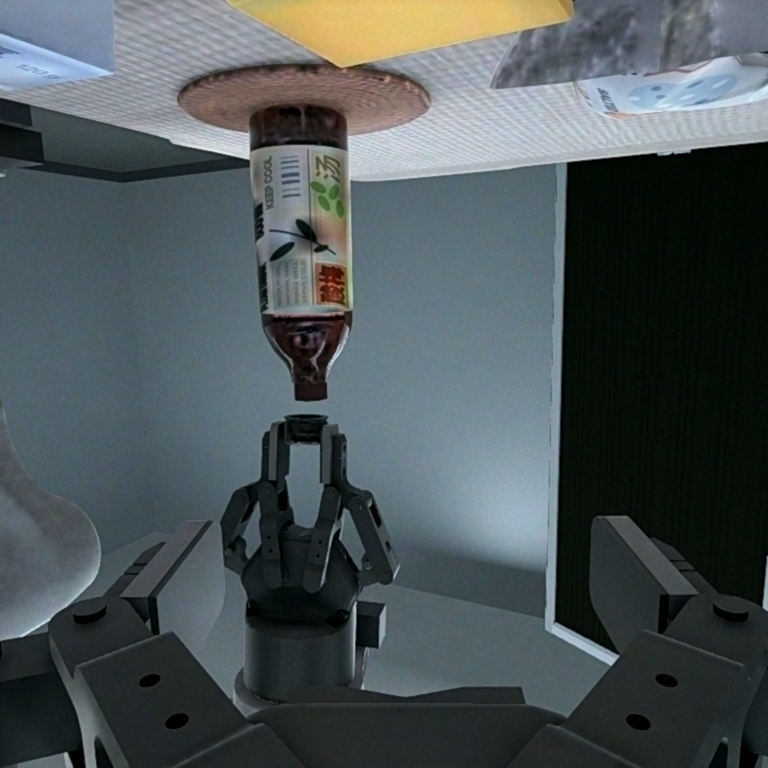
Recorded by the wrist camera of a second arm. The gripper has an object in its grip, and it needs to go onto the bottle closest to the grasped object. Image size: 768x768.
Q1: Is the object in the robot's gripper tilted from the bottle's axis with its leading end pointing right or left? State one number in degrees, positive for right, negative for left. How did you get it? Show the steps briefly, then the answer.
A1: Leading end at (306, 416)
10 mm back along its center line: (306, 431)
If it were straight, that would be at (306, 430)
The difference has a component of 0.8 px left
At about 1.49 px/mm, that's 0.8 / 1.49 = 0.5 mm
Its tail end leans asin(0.5 / 10) = 3° that way, so its leading end points right
Answer: 3
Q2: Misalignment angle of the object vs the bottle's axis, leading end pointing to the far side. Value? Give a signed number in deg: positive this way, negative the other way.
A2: 6
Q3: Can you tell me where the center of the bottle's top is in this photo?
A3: (310, 398)
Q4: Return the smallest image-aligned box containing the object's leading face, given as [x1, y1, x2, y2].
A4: [284, 413, 328, 419]
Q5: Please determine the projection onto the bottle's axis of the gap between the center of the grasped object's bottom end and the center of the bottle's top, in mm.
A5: 9.4 mm
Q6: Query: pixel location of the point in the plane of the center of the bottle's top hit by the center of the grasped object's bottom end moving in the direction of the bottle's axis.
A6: (305, 402)
